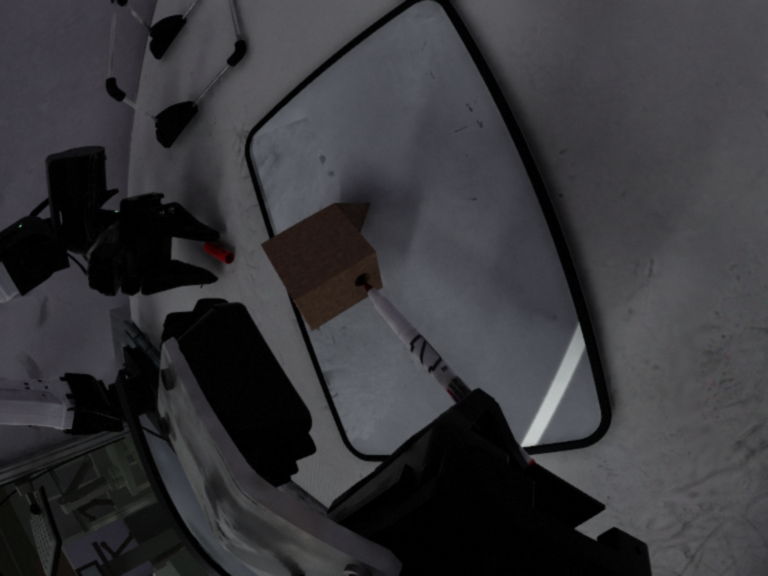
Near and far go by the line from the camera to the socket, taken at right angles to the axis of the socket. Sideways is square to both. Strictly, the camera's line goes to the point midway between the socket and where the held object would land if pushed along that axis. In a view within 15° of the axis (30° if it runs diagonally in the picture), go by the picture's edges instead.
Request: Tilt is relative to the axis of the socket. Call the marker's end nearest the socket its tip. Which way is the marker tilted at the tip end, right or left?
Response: Left
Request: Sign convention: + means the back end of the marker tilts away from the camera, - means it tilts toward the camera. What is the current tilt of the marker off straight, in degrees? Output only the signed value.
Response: +3.2
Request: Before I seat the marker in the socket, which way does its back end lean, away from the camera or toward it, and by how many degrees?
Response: Away from the camera, by 3.2 degrees.
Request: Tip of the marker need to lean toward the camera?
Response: No
